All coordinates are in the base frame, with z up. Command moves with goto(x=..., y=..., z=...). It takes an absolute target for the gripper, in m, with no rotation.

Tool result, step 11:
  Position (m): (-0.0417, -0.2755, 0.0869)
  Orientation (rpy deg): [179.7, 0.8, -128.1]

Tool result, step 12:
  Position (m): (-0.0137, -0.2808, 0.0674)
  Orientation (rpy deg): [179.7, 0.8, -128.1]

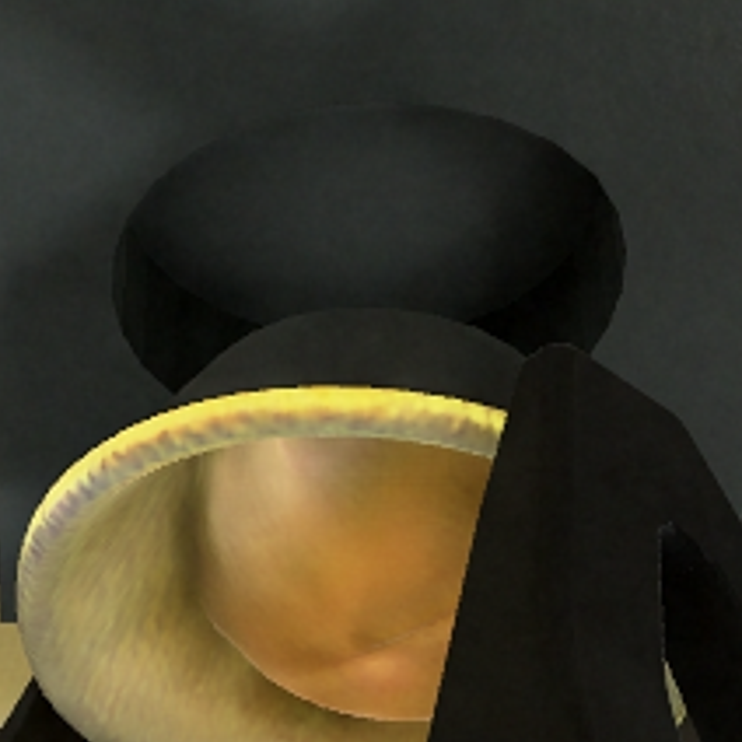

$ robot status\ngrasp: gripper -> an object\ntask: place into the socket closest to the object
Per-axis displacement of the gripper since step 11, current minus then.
(0.0280, -0.0053, -0.0195)
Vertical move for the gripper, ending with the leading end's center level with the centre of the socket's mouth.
goto(x=-0.0137, y=-0.2808, z=0.0504)
